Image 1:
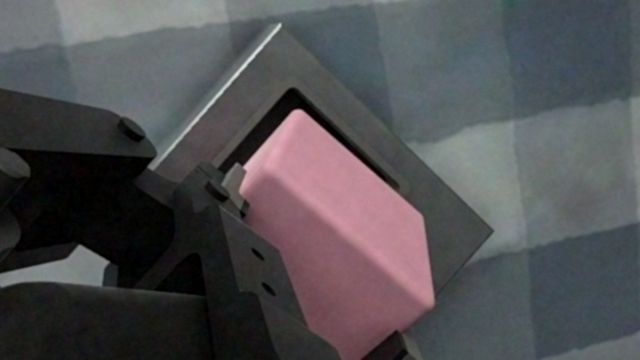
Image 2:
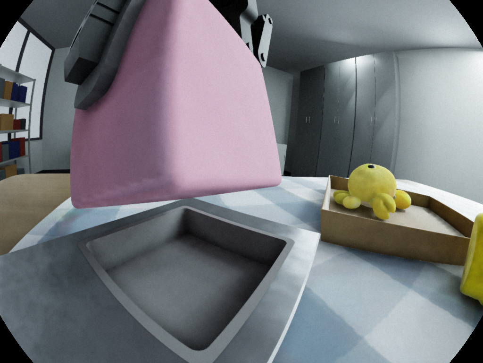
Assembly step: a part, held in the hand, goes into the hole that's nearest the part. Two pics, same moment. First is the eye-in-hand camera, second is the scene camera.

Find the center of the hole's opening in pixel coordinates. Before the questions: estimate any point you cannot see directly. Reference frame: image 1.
(296, 197)

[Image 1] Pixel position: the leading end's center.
(307, 219)

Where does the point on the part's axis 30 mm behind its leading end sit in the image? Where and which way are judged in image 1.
(293, 267)

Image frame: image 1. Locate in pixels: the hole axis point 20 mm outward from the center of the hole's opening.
(310, 213)

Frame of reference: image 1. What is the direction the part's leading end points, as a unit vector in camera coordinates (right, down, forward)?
[0.10, -0.35, 0.93]

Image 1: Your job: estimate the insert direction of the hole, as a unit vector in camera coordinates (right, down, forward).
[-0.23, -0.21, 0.95]

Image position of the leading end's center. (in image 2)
(177, 198)

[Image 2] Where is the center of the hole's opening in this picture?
(187, 248)

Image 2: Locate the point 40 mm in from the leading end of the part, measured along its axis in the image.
(171, 77)

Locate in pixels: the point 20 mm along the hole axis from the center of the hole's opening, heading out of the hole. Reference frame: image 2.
(186, 187)

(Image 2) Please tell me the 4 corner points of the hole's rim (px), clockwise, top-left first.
(84, 243), (185, 207), (288, 241), (200, 355)

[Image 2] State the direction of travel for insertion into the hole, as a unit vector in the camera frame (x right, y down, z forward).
[-0.09, 0.97, 0.22]

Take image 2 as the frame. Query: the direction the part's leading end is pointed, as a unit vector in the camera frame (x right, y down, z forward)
[0.13, 0.99, -0.07]

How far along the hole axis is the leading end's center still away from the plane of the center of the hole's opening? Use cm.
1.7 cm

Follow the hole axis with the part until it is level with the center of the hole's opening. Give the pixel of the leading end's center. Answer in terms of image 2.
(178, 248)

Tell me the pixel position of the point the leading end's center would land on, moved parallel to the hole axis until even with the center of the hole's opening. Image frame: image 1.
(296, 205)

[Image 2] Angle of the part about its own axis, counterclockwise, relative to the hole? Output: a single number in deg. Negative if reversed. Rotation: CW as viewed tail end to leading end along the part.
3

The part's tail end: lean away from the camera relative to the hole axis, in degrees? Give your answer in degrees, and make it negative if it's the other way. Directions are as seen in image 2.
20

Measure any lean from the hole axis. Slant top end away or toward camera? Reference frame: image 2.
toward

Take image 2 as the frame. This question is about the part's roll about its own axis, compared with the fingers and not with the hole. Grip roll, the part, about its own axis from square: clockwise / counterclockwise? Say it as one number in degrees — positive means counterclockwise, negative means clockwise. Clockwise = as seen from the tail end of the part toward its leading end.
1

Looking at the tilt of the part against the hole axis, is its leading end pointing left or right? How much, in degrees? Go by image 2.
right, 7°

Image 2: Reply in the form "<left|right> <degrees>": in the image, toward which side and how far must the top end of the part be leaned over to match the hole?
right 7

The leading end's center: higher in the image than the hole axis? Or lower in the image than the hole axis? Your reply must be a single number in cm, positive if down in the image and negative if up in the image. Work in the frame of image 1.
0.3

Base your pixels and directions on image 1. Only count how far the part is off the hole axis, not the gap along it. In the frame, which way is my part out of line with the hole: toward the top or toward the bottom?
bottom
